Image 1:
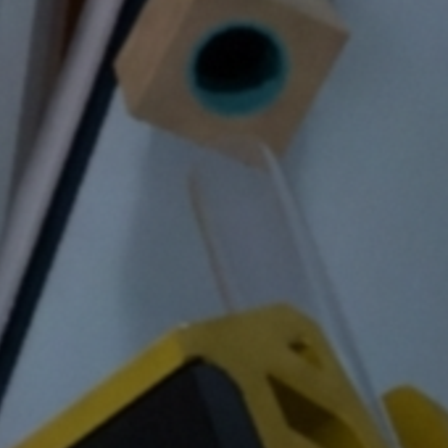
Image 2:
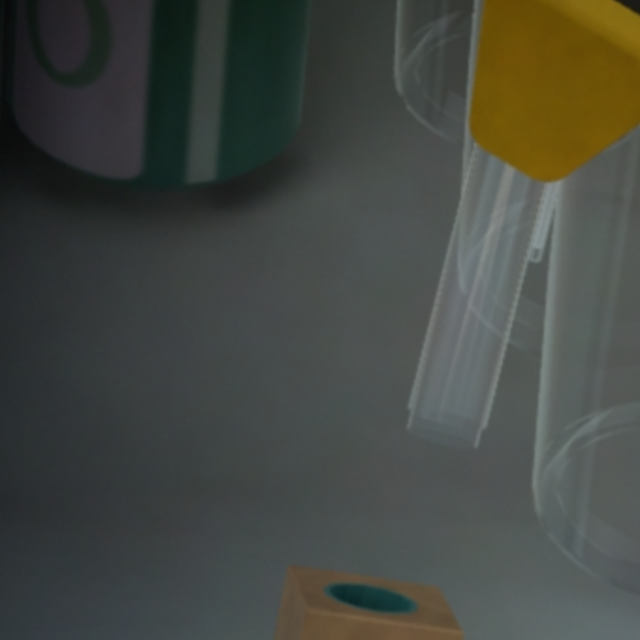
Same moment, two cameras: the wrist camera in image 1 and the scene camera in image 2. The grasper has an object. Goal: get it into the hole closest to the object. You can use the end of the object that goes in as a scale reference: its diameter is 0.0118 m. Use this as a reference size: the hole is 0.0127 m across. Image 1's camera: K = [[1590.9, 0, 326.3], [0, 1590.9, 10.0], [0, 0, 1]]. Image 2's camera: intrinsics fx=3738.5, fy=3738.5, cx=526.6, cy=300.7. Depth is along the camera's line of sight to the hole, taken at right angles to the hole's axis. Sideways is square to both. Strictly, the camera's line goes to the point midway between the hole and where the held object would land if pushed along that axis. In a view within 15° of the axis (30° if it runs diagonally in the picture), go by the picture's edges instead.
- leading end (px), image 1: [231, 172]
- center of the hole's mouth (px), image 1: [238, 69]
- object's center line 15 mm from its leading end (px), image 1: [255, 235]
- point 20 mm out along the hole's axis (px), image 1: [265, 126]
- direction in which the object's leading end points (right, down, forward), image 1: [-0.23, -0.40, 0.89]
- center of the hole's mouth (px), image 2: [370, 598]
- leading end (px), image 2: [441, 438]
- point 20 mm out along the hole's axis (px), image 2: [396, 469]
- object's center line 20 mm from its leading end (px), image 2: [474, 307]
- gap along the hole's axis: 26.6 mm
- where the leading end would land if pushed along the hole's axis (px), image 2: [406, 609]
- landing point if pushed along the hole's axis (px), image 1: [199, 90]

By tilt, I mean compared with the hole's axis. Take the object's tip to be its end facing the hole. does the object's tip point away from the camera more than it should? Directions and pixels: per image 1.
no

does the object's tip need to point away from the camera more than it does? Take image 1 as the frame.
yes

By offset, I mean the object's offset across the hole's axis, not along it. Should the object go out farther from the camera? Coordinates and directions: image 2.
Yes

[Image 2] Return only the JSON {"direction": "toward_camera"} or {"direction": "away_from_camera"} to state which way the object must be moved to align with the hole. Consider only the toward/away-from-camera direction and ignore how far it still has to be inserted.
{"direction": "away_from_camera"}

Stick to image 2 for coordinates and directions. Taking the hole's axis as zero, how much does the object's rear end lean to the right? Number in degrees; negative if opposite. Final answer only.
+3
